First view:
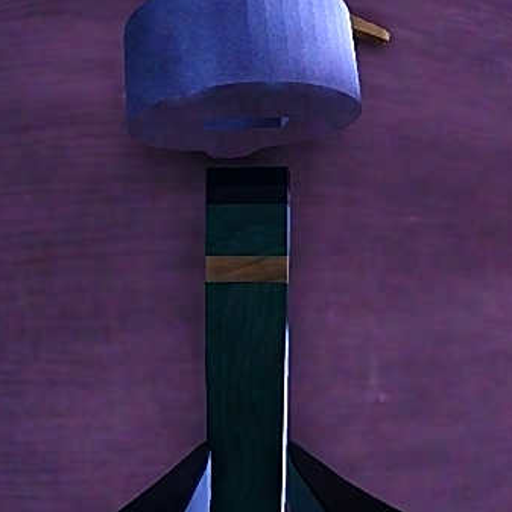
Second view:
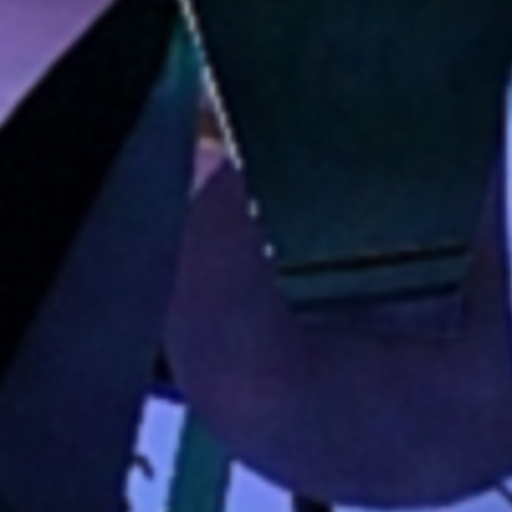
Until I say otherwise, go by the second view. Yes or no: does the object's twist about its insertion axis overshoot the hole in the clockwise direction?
No
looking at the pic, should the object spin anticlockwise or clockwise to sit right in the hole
clockwise
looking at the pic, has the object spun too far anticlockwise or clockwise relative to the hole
anticlockwise
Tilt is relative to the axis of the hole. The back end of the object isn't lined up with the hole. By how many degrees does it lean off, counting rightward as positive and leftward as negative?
+6°
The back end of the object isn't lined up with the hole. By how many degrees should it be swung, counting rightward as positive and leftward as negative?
-6°
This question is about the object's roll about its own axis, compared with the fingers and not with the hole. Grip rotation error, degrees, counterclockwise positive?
+11°
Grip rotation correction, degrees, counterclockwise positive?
-11°
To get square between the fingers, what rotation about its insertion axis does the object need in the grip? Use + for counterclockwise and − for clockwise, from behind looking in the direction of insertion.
-11°
